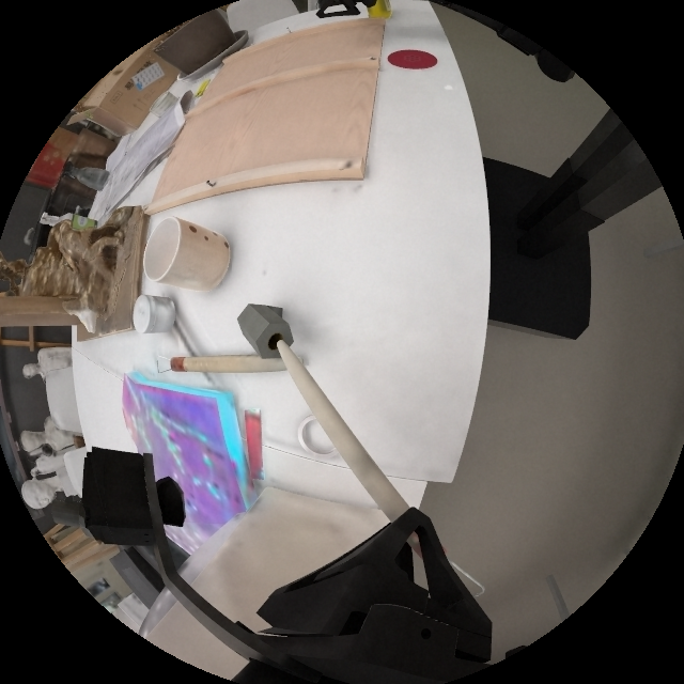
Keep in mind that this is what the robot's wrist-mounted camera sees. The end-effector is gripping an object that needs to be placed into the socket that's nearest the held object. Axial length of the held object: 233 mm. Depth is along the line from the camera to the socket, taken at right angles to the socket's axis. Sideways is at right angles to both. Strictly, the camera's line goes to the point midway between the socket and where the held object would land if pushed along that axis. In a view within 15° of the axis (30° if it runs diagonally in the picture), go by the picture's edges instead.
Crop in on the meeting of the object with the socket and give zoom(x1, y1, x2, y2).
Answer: zoom(220, 300, 330, 410)
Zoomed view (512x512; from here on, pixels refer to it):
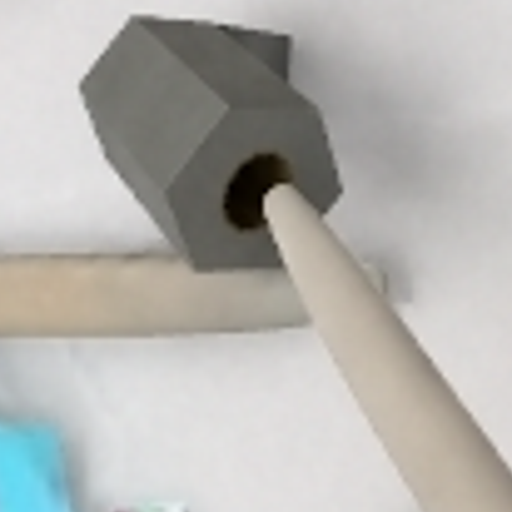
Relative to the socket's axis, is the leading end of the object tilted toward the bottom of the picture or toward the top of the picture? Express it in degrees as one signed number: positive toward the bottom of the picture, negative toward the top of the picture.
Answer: -10
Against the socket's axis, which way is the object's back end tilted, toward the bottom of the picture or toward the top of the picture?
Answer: down
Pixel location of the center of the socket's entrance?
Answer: [257, 192]
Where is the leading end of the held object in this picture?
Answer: [276, 195]
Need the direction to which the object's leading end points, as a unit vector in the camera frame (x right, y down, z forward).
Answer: [-0.54, -0.60, 0.59]
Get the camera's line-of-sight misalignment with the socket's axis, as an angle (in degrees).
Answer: 36°
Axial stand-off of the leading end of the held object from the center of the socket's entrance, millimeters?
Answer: 6.6 mm
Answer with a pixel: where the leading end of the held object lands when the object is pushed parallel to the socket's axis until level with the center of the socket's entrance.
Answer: [261, 180]
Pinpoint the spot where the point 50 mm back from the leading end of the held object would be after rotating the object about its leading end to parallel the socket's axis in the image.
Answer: [421, 335]
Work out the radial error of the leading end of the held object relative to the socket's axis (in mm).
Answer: 2.4 mm
